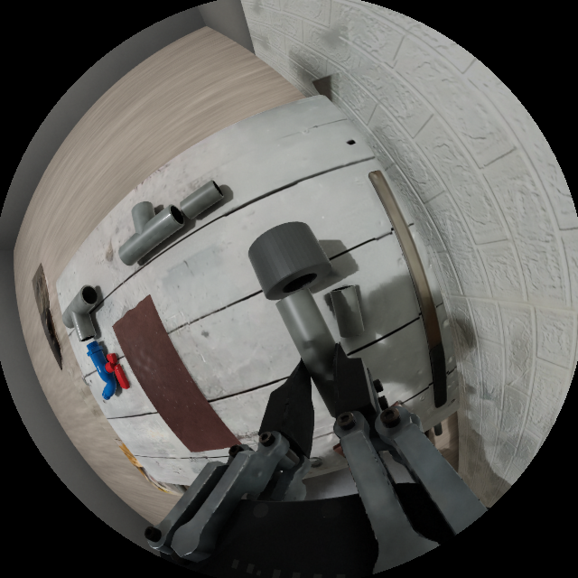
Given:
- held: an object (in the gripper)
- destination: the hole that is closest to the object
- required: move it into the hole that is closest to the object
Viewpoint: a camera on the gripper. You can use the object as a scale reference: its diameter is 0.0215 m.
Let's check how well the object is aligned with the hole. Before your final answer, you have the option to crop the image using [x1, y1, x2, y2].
[210, 240, 380, 410]
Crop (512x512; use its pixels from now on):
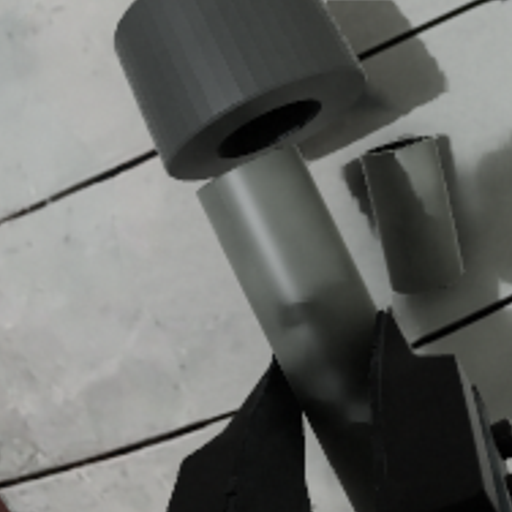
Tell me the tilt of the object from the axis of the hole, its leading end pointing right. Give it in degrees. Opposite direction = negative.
-1
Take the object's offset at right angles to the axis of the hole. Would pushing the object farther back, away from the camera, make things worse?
No
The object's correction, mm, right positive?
7.5 mm
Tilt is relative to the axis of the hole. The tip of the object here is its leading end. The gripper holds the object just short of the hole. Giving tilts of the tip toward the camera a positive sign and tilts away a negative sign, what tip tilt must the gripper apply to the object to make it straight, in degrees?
-7°
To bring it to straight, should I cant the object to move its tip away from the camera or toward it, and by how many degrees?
Tip away from the camera, 7°
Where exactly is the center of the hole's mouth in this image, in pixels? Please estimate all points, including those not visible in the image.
[269, 130]
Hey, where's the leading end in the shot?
[245, 169]
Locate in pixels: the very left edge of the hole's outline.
[216, 155]
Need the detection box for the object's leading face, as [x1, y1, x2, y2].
[195, 143, 295, 193]
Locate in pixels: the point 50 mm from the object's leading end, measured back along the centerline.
[358, 398]
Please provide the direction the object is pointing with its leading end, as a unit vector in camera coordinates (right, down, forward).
[-0.44, -0.89, 0.15]
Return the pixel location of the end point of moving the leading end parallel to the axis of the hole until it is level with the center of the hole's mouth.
[233, 142]
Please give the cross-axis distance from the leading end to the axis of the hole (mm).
8.3 mm
